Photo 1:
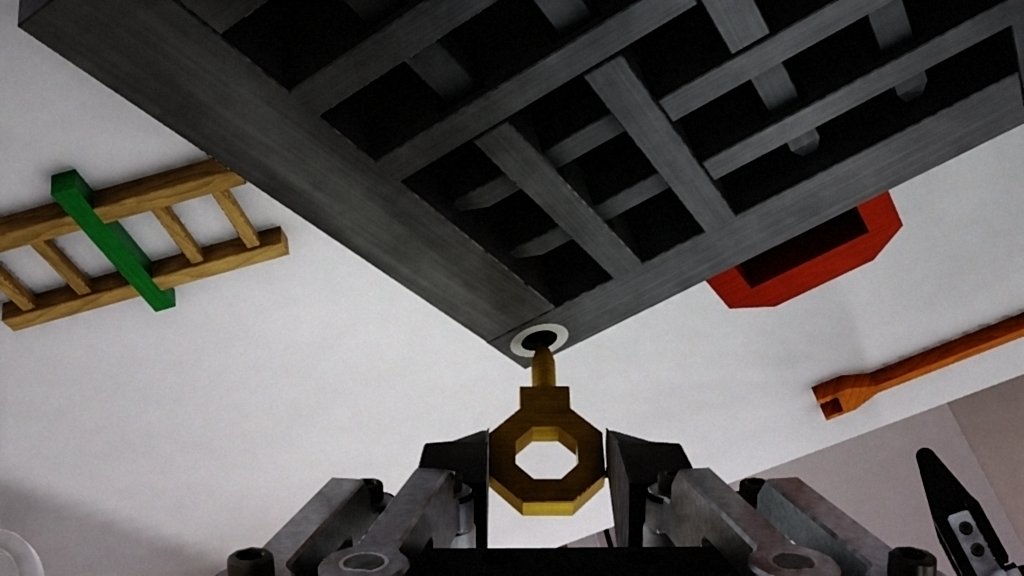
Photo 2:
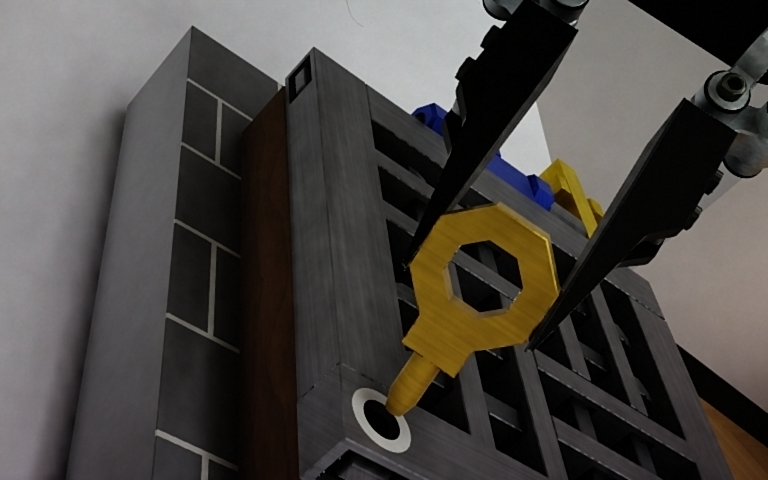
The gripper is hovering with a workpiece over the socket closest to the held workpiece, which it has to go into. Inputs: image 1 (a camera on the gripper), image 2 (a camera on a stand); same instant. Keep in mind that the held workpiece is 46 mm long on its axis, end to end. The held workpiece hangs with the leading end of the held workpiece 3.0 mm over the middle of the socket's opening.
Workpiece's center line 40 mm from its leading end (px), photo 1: x=547, y=487
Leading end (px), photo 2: x=392, y=411
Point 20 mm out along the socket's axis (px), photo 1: x=558, y=409
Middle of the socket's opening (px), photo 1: x=539, y=340

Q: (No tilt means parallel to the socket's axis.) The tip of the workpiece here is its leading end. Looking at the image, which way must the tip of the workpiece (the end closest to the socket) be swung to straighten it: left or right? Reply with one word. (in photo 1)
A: left
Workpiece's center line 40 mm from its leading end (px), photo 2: x=506, y=244
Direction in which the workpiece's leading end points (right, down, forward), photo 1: [0.00, -0.72, 0.69]
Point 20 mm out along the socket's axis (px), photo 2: x=451, y=359
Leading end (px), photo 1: x=542, y=350

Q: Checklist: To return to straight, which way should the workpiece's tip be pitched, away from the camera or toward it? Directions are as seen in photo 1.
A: The tip should be pitched 12° toward the camera.

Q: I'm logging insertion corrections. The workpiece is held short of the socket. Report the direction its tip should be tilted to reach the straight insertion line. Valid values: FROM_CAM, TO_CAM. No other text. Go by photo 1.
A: TO_CAM
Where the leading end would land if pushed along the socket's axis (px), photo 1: x=540, y=340
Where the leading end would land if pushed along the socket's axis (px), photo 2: x=382, y=420
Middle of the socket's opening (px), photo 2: x=381, y=419
